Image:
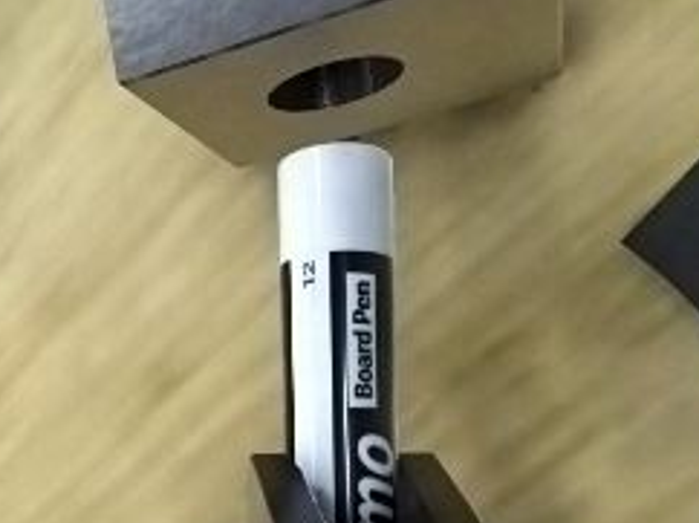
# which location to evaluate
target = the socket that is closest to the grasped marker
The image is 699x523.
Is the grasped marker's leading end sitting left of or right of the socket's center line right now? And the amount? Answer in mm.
2.3 mm left

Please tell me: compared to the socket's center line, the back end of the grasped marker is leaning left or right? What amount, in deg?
8° left

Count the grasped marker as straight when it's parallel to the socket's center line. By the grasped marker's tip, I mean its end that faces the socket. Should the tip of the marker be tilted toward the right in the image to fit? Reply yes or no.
no

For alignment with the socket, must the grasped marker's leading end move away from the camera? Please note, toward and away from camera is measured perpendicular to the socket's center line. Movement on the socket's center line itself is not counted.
yes

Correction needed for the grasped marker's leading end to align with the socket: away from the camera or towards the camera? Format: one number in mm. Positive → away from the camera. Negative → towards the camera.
+4.1

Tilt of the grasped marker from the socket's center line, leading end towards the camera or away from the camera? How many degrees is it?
7° away

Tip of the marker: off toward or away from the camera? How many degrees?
Away, 7°

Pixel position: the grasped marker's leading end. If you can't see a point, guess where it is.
(334, 162)

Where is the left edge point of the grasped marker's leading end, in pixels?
(277, 167)

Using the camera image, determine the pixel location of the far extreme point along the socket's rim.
(338, 105)

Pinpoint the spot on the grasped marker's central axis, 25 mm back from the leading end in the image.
(337, 314)

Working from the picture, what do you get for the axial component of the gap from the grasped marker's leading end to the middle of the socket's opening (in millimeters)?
13.4

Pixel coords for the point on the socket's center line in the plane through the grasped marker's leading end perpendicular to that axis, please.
(349, 165)

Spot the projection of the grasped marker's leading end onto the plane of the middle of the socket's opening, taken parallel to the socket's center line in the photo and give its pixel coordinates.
(319, 80)
